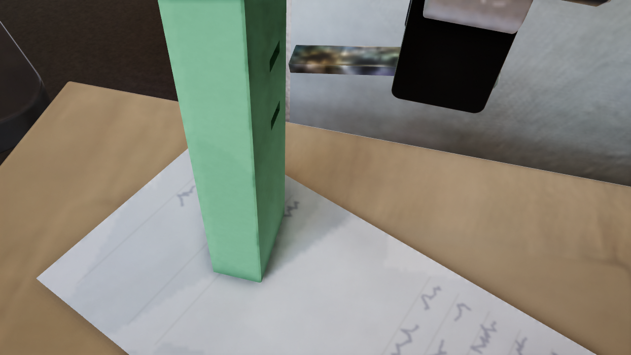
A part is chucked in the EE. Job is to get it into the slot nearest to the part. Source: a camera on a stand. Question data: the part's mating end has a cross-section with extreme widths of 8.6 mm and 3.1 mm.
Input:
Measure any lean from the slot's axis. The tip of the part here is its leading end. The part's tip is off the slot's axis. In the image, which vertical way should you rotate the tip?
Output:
Up
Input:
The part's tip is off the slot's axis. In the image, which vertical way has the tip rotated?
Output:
Down
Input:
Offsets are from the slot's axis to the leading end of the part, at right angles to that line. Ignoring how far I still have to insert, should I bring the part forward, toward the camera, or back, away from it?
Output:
I should bring it forward.
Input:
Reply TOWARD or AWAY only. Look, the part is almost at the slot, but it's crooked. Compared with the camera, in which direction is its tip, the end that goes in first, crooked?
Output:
AWAY
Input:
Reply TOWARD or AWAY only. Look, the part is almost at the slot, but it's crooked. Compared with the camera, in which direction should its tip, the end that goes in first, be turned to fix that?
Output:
TOWARD
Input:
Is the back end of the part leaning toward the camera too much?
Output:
Yes
